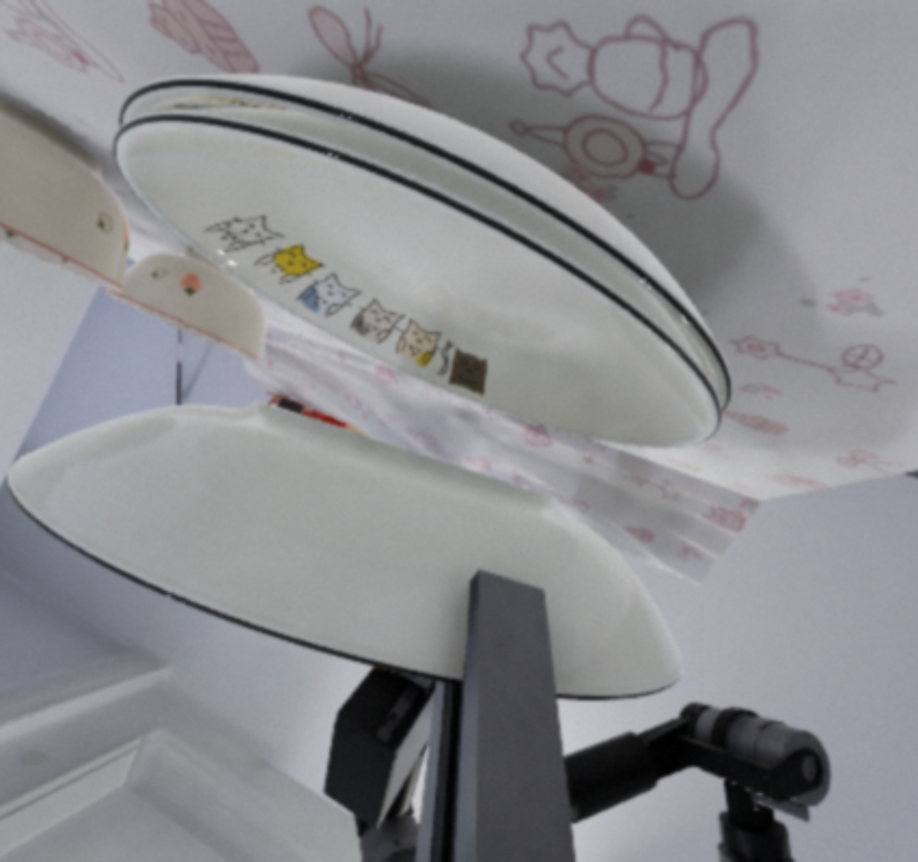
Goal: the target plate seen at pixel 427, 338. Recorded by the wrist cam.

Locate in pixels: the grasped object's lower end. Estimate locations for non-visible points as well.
(410, 450)

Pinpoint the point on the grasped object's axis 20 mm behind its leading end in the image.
(392, 503)

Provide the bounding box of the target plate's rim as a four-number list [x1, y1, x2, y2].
[130, 132, 706, 442]

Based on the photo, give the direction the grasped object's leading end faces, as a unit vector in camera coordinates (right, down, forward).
[0.31, -0.95, 0.07]

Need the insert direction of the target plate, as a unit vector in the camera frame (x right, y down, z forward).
[0.39, -0.92, 0.08]

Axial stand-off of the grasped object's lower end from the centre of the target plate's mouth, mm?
40.2 mm

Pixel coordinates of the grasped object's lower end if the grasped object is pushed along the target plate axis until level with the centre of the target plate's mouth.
(453, 348)

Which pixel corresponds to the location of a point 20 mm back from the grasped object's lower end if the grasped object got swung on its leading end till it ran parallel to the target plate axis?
(387, 502)

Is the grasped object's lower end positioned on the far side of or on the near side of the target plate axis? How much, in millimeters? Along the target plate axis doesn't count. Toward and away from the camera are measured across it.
Can't tell exactly from this view: somewhere between 6.0 mm to the near side and 10.0 mm to the far side. I'd look again from closer, or from another side.

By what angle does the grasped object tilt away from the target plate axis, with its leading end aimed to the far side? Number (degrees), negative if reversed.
0

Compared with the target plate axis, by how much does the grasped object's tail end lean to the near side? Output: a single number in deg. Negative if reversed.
0

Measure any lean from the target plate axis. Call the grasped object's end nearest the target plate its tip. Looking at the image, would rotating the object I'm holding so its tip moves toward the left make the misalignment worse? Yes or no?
Yes

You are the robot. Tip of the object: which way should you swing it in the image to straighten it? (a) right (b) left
a

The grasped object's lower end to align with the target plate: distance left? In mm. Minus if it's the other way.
10.5

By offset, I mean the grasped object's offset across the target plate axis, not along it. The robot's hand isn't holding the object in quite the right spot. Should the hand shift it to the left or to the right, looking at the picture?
It should shift it to the left.
